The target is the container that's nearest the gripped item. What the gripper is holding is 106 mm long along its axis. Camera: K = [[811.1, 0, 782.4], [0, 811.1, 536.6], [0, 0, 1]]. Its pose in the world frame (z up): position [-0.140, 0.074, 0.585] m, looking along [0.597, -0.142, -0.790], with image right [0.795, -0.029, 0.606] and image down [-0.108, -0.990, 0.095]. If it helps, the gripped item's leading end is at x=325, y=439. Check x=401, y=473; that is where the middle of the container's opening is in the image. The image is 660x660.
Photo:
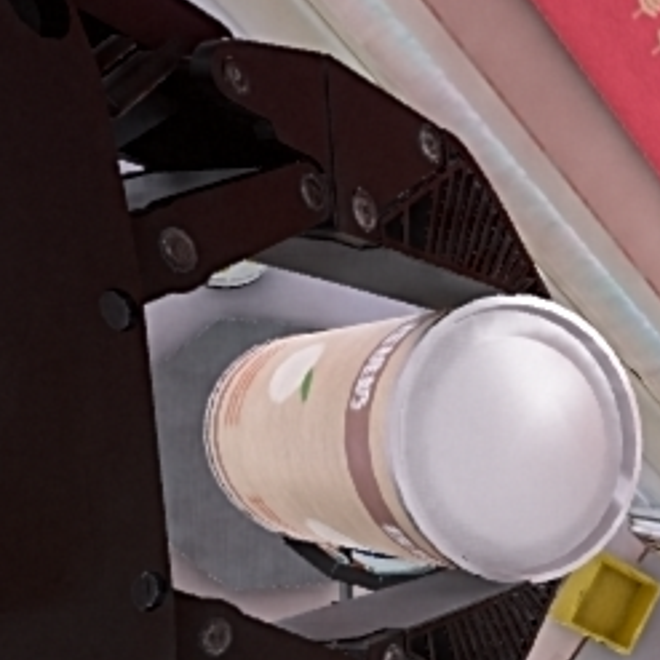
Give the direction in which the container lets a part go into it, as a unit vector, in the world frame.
[0.00, 0.00, -1.00]
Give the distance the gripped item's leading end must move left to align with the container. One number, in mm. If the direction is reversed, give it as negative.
-22.4
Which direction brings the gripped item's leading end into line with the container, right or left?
Right
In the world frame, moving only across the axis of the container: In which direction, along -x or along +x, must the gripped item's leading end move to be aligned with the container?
+x
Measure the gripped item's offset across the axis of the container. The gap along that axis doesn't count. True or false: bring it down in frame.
True
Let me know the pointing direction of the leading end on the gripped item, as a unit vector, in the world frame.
[-0.24, 0.01, -0.97]
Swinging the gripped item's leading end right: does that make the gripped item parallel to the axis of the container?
Yes
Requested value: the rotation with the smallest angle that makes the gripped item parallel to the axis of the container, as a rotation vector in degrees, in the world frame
[-1, -14, 0]
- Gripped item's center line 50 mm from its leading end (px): x=407, y=440
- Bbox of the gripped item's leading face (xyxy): [204, 334, 424, 541]
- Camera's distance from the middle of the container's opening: 29.2 cm
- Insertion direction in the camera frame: [-0.61, -0.10, 0.79]
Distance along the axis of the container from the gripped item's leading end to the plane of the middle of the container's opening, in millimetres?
Can't tell exactly from nearly end-on: about 0 to 16 mm. A side view would settle it.
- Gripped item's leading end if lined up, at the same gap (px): x=408, y=473
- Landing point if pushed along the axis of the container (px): x=320, y=439
